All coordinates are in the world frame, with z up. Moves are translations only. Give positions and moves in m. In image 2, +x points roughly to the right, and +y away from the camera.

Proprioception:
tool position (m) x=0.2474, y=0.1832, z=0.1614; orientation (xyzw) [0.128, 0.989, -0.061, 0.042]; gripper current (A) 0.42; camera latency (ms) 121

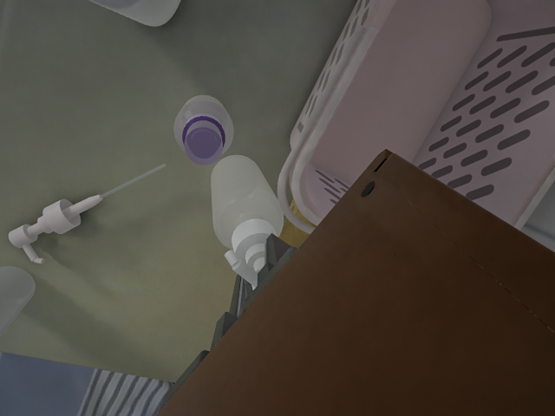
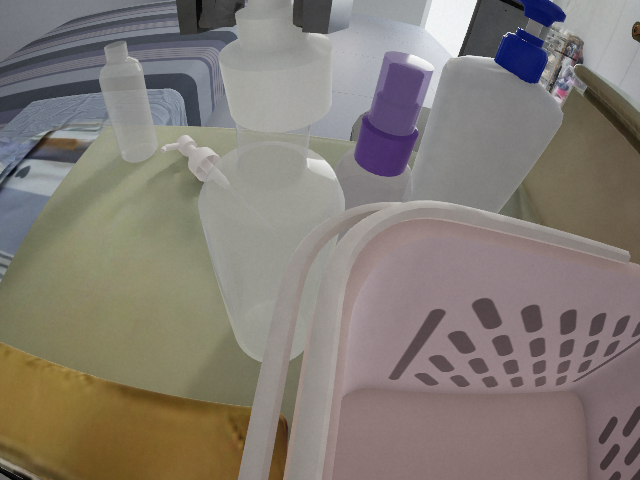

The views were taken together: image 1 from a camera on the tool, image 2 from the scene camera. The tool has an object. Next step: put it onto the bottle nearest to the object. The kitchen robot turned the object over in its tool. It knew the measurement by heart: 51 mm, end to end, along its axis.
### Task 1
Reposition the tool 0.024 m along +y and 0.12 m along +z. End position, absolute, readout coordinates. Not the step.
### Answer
x=0.2474, y=0.2072, z=0.2814
